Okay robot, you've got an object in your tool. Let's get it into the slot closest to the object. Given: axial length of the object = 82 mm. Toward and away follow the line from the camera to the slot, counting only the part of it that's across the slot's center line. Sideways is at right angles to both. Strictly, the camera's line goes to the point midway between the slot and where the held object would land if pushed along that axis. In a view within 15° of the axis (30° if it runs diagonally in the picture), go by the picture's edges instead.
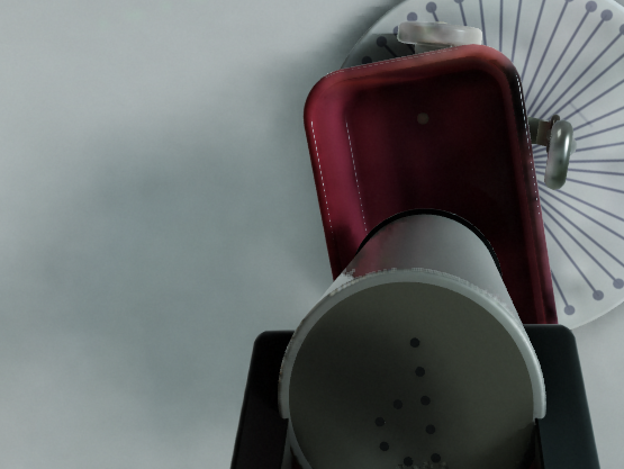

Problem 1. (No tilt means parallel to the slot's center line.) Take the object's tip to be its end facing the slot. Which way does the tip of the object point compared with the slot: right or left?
Left
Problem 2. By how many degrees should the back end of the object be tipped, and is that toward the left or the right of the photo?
3°, toward the left.
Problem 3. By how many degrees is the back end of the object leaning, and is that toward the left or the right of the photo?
3°, toward the right.
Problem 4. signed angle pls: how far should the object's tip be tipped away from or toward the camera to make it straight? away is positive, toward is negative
-7°
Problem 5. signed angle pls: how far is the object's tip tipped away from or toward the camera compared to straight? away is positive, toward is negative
+7°
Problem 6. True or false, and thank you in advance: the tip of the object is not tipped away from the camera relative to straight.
False
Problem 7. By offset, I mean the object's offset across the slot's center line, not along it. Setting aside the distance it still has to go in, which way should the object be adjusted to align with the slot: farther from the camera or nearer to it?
Nearer
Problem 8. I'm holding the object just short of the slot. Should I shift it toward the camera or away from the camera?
I should shift it toward the camera.
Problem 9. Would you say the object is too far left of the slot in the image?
Yes
